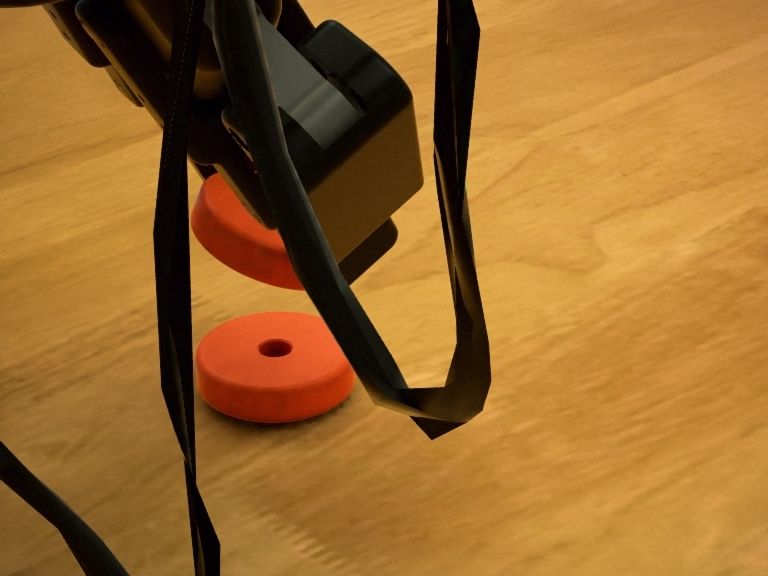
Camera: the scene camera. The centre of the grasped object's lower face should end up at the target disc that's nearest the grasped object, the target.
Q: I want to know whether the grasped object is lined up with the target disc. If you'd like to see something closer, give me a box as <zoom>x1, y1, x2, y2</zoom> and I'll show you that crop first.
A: <zoom>50, 120, 420, 490</zoom>
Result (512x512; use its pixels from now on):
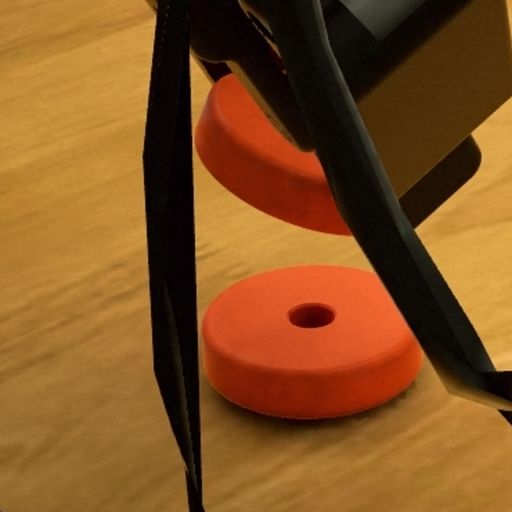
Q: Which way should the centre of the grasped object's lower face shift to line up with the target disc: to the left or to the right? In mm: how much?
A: right, 0.7 mm
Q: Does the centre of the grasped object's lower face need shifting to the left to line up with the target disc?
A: no
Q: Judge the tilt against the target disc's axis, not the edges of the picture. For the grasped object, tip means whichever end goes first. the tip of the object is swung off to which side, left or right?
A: left
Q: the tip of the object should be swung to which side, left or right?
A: right
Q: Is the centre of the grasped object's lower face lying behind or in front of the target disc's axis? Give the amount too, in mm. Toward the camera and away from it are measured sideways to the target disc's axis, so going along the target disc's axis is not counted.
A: in front, 7.1 mm
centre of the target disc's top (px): (311, 315)
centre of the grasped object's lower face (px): (301, 175)
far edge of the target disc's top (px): (309, 261)
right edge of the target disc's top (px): (422, 310)
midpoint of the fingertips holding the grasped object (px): (353, 136)
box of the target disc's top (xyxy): [201, 261, 422, 372]
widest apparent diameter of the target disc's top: 220 px
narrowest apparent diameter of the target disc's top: 110 px
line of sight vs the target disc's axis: 60°
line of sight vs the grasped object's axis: 64°
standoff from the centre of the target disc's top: 30.5 mm
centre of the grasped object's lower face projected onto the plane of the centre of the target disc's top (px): (308, 336)
